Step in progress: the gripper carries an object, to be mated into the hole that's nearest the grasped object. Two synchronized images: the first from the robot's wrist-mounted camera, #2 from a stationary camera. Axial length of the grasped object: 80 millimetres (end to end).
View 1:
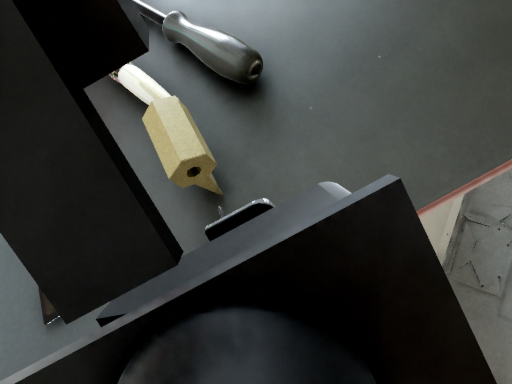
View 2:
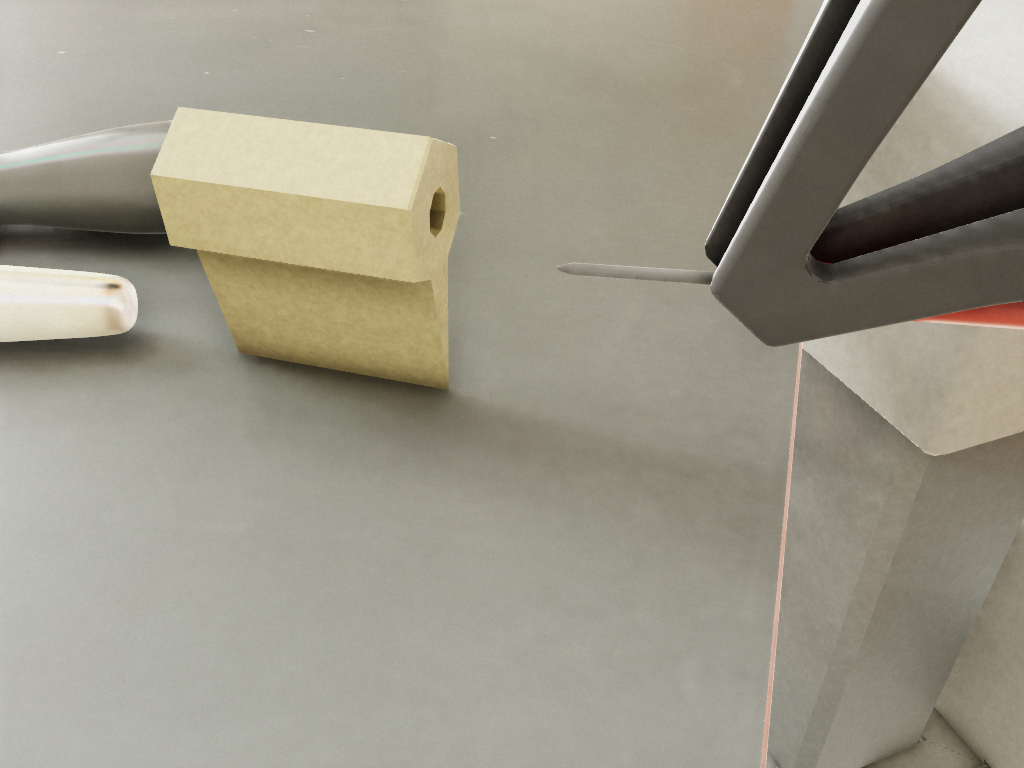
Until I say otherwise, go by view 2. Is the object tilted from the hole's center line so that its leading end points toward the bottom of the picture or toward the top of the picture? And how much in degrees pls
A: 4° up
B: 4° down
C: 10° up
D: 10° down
B
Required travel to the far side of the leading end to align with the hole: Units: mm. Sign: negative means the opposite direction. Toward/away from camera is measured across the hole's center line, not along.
-6
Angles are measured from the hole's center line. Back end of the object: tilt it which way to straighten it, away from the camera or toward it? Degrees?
Away from the camera, 4°
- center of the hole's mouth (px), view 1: (193, 171)
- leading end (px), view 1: (218, 206)
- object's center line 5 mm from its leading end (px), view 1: (222, 213)
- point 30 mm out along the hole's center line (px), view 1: (216, 218)
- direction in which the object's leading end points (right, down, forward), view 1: [-0.40, -0.74, 0.54]
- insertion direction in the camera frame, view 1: [-0.44, -0.77, 0.45]
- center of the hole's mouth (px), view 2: (437, 212)
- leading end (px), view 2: (557, 267)
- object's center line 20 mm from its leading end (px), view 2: (676, 275)
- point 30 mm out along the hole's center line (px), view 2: (616, 236)
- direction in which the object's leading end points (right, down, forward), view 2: [-0.96, -0.10, 0.28]
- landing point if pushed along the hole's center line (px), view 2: (443, 251)
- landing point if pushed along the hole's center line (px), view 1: (203, 176)
